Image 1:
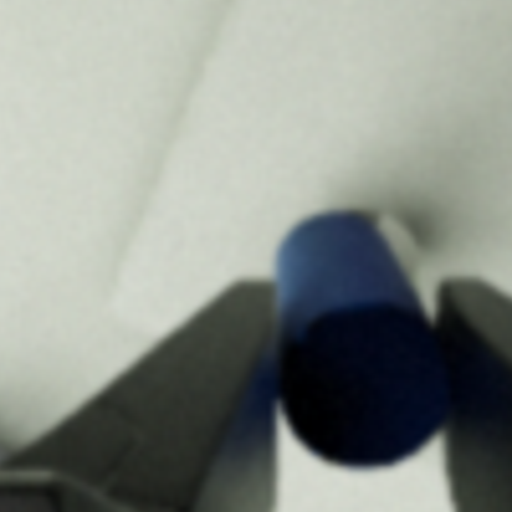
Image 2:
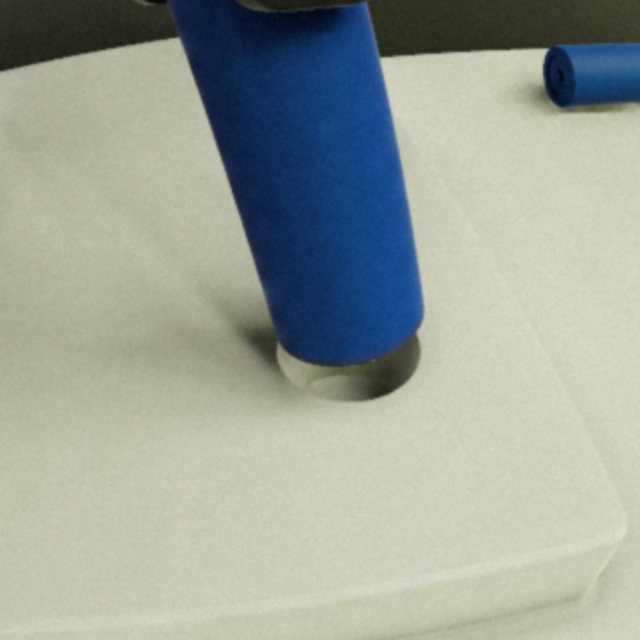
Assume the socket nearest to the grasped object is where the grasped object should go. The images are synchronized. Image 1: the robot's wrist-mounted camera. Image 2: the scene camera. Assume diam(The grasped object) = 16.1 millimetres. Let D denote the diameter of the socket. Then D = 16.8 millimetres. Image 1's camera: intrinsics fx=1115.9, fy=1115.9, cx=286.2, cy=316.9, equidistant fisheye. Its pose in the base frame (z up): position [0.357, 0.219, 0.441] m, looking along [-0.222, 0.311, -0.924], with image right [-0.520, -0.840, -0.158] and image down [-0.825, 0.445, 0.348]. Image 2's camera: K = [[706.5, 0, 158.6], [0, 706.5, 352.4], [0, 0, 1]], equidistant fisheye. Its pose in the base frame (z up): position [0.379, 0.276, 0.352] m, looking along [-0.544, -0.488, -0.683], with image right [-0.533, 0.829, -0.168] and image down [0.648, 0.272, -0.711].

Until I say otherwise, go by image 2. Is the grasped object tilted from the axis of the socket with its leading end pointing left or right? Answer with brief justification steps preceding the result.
Leading end at [350, 319]
30 mm back along its center line: [281, 45]
If it were straight, that would be at [346, 47]
The difference has a component of 66.1 px left
At about 11.89 px/mm, that's 66.1 / 11.89 = 5.6 mm
Its tail end leans asin(5.6 / 30) = 11° that way, so its leading end points right
=> right
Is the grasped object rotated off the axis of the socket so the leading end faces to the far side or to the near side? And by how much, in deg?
near side, 5°
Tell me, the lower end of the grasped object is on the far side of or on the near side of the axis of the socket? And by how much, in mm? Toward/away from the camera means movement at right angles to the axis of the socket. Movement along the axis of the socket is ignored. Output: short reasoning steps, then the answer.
Image 2: leading end at [350, 319], socket at [348, 346]
Image 1: leading end at [334, 270], socket at [361, 269]
Let g be the gap along the axis, d the offset away from image 2's camera, and s the offset to the right in image 2
s ≈ 0.1 mm
In image 2 it looks 2.8 mm out along the axis: 0.72 g + 0.7 d = 2.8
In image 1 it looks -3.4 mm across the axis (right is positive): 0.92 d - 0.38 s = -3.4
Solving: g = 7.4 mm, d = -3.7 mm
=> near side, 3.7 mm
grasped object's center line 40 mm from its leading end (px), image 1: [359, 359]
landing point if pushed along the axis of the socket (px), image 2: [349, 368]
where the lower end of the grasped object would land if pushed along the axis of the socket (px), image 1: [340, 253]
